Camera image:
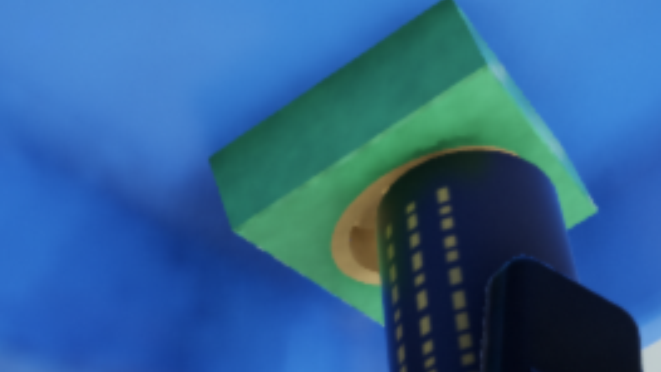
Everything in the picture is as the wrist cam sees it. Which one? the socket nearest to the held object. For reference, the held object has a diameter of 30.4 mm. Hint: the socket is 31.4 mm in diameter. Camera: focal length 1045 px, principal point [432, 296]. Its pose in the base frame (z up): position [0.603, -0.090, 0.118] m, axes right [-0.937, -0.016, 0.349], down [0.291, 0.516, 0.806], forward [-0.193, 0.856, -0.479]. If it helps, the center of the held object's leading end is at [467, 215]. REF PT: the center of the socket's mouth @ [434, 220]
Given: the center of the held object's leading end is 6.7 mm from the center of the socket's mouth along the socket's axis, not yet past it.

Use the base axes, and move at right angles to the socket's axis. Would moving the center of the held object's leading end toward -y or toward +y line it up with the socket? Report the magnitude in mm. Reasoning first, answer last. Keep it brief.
Move to the right ≈ -5.3 mm, along [-0.96, -0.27, 0.00]
Move away from the viewer ≈ 7.9 mm, along [-0.27, 0.96, 0.00]
y: -5.3 × -0.27 + 7.9 × 0.96 = 9.0 mm
Answer: +y, 9.0 mm
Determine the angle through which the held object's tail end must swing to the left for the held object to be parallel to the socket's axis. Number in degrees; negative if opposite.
-11
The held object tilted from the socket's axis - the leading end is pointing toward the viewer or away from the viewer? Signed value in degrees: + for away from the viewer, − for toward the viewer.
+13
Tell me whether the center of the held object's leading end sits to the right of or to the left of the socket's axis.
Right
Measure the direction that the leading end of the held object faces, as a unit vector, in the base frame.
[-0.25, 0.16, -0.95]
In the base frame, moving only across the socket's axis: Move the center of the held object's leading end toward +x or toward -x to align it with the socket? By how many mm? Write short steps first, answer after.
Move to the right ≈ -5.3 mm, along [-0.96, -0.27, 0.00]
Move away from the viewer ≈ 7.9 mm, along [-0.27, 0.96, 0.00]
x: -5.3 × -0.96 + 7.9 × -0.27 = 3.0 mm
Answer: +x, 3.0 mm
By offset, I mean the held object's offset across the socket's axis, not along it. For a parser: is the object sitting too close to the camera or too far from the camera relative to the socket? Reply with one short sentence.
It is too close to the camera.
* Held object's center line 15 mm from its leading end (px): [478, 283]
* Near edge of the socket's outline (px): [411, 173]
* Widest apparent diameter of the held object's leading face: 184 px
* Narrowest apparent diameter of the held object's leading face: 129 px
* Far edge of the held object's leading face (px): [488, 272]
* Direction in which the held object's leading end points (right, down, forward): [-0.10, -0.76, 0.64]
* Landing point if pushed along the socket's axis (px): [452, 184]
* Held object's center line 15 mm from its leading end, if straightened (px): [501, 288]
